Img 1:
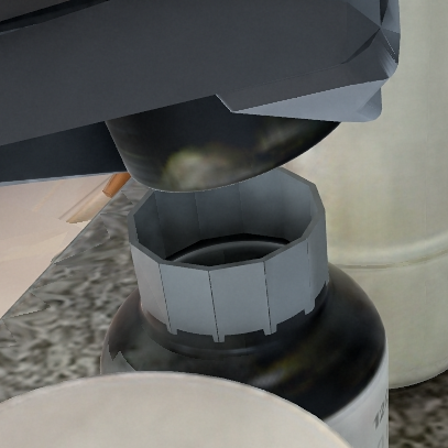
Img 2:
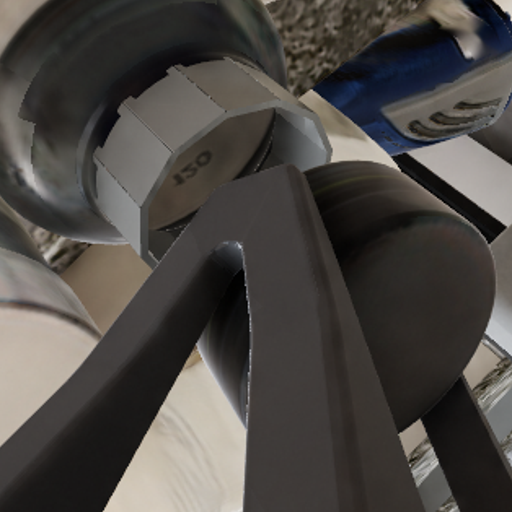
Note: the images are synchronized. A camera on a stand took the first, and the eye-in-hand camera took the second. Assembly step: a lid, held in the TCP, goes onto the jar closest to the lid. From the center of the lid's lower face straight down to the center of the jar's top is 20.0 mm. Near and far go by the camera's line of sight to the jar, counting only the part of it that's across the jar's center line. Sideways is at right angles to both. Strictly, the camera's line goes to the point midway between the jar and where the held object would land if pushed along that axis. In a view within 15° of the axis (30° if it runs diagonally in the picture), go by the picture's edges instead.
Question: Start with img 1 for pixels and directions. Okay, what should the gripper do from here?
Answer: Tilt the lid's back end 13 deg right, pivoting on its leading end. Move the lid 5.4 mm left and 2.4 mm farther from the camera. Then push it straight on.

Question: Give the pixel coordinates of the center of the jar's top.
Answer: (223, 213)

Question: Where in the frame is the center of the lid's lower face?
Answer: (241, 124)

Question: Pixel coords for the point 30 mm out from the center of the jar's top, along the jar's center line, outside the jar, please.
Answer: (205, 72)

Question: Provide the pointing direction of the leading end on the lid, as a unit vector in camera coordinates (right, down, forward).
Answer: [0.35, 0.70, 0.62]

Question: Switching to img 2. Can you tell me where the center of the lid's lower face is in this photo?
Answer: (320, 279)

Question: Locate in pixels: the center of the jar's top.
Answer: (243, 199)

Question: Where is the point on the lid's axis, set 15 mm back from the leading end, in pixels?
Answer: (366, 329)

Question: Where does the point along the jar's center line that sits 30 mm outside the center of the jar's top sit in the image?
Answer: (347, 300)

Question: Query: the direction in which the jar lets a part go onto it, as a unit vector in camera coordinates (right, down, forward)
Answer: [-0.66, -0.52, 0.53]

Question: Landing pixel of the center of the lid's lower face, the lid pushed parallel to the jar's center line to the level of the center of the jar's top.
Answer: (256, 216)

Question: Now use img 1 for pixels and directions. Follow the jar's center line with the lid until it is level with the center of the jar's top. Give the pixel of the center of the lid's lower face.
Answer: (251, 215)

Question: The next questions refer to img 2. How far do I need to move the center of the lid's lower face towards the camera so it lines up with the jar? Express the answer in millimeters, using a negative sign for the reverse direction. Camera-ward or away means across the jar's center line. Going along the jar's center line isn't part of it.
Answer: 5.9

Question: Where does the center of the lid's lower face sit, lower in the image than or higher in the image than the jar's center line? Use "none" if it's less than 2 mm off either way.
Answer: none

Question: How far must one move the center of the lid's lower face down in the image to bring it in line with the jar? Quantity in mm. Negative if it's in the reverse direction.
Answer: -0.6
